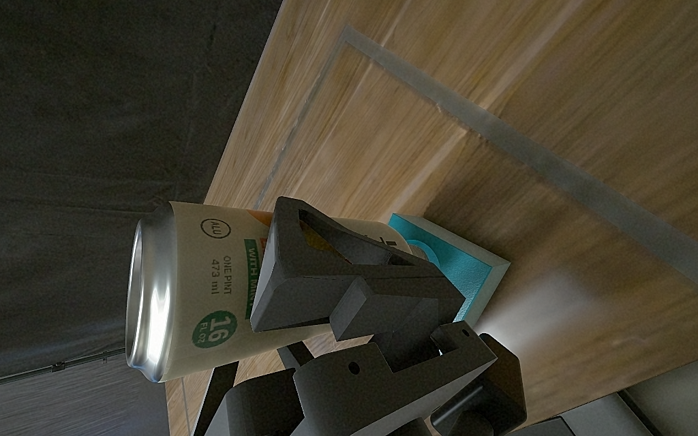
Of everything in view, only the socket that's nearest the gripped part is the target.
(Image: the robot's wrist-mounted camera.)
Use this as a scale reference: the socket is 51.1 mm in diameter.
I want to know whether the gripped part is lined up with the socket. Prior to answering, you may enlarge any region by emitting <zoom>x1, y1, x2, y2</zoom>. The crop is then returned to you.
<zoom>70, 66, 440, 436</zoom>
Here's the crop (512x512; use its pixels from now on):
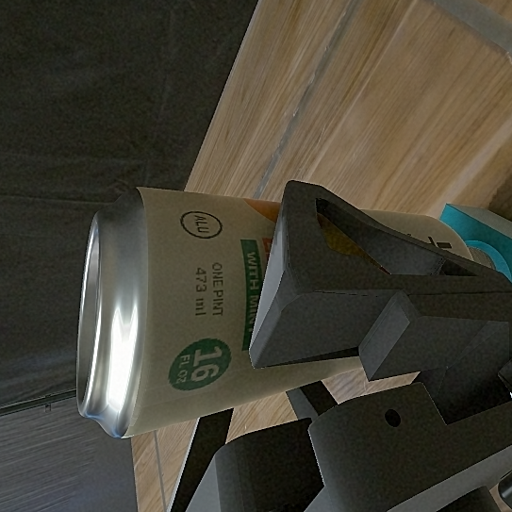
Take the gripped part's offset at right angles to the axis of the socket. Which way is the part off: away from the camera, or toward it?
toward
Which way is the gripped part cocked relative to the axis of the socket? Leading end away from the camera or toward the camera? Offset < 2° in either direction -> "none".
Toward
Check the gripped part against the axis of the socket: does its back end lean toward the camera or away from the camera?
Away
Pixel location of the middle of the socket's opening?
[472, 281]
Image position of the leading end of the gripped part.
[473, 274]
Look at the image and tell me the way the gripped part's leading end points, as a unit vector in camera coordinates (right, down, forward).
[0.73, 0.08, 0.68]
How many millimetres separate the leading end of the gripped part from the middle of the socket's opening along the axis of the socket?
3.2 mm
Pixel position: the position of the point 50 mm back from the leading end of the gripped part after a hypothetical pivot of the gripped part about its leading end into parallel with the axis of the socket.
[423, 280]
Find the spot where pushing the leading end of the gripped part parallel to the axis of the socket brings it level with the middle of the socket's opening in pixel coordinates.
[476, 274]
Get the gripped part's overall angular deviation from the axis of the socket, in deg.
3°
